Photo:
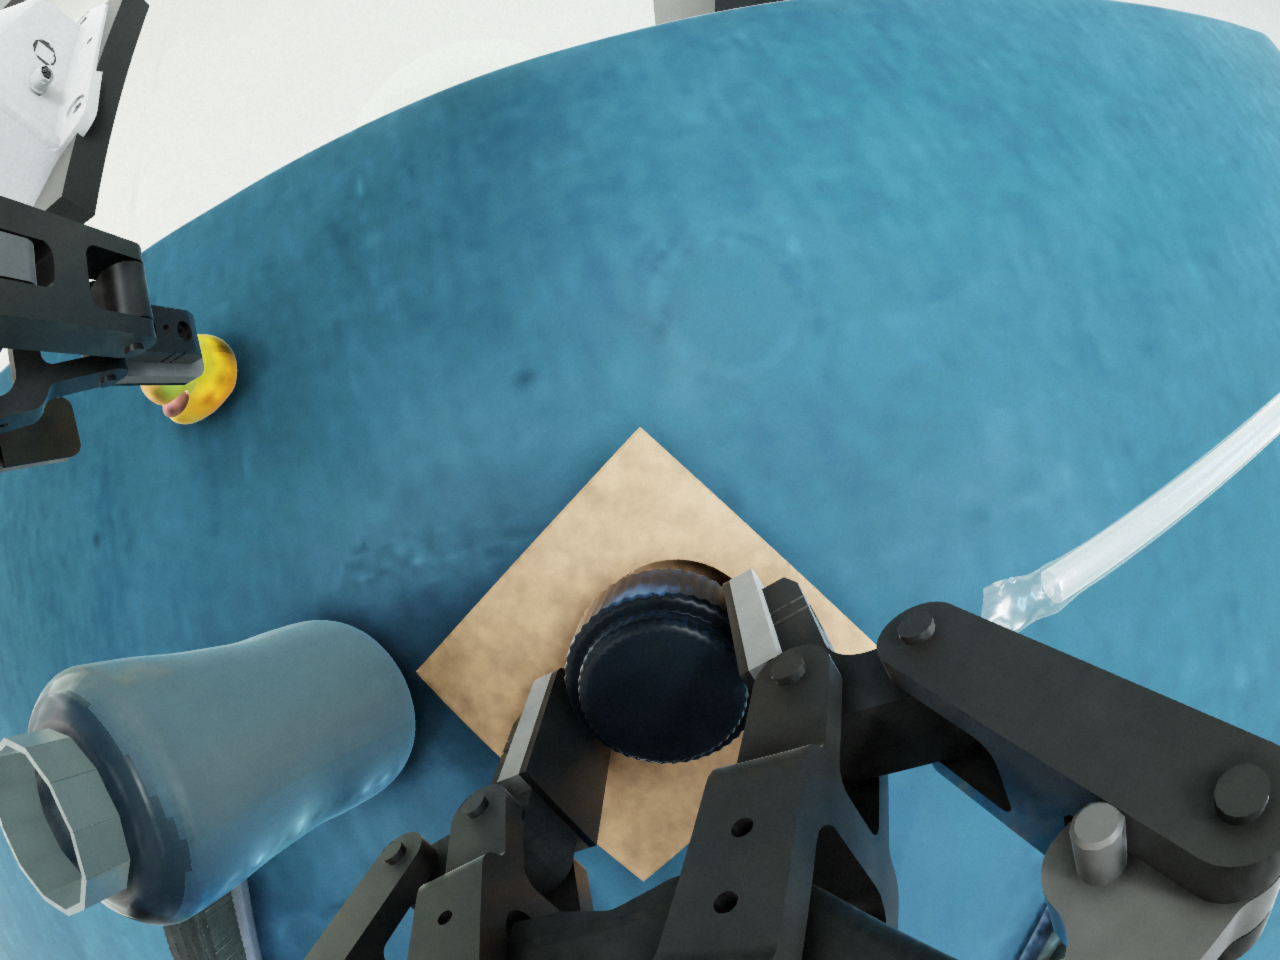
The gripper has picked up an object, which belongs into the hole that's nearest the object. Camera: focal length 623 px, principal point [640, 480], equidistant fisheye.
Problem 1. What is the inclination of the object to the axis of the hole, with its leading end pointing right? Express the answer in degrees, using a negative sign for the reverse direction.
1

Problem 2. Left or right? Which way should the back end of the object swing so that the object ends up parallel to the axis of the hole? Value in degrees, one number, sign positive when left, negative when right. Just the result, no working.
-1

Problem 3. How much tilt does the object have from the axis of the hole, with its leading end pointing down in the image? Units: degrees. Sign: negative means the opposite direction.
-18
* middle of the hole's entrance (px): [675, 647]
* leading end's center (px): [666, 652]
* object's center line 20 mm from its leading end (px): [661, 699]
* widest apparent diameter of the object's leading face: 183 px
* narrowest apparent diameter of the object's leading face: 159 px
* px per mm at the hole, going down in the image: 4.1
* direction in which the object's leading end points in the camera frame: [0.09, -0.21, 0.97]
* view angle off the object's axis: 28 deg

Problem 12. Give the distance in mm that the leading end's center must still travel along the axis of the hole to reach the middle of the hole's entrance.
Can't tell exactly from nearly end-on: probably 4 to 20 mm. A side view would settle it.
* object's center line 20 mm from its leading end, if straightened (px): [662, 670]
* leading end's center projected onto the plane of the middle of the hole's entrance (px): [668, 646]
